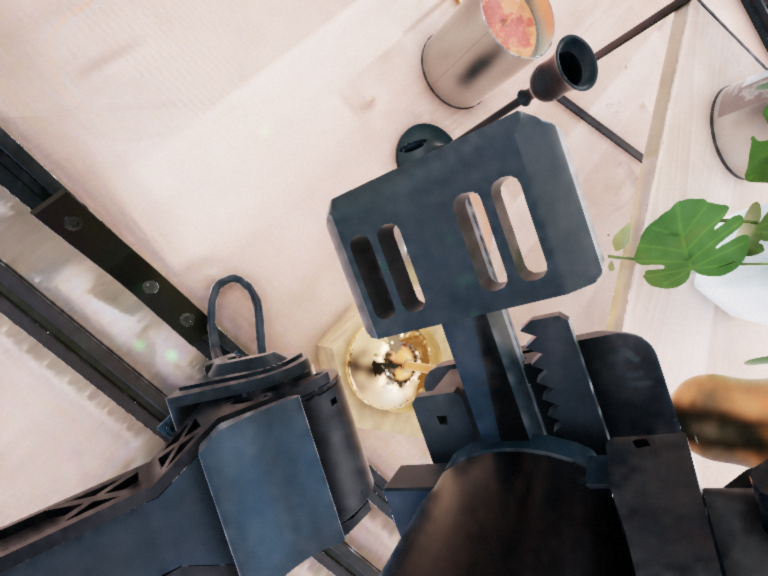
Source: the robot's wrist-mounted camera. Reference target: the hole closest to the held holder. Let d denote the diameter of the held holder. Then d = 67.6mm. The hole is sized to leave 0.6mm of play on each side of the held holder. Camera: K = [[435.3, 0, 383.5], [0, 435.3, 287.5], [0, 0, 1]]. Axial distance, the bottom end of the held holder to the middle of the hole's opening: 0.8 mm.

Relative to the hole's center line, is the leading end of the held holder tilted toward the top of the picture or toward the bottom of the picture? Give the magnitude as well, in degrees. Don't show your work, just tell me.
down, 0.9 deg

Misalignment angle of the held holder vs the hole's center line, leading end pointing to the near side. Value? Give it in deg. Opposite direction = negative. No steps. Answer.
-0.4

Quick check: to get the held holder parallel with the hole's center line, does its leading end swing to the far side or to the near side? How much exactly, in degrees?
near side, 0.4 deg

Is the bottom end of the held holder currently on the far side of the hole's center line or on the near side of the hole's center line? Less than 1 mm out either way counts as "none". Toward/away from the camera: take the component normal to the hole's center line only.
near side

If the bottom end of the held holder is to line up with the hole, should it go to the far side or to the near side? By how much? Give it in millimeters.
far side, 13.1 mm
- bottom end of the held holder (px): (388, 362)
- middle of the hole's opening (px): (403, 365)
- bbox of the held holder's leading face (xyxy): [345, 316, 428, 409]
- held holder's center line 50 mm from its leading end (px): (421, 367)
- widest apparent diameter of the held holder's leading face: 93 px
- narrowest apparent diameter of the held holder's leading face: 83 px
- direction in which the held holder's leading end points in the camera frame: [-0.41, 0.08, 0.91]
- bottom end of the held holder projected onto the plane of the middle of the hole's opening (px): (388, 362)
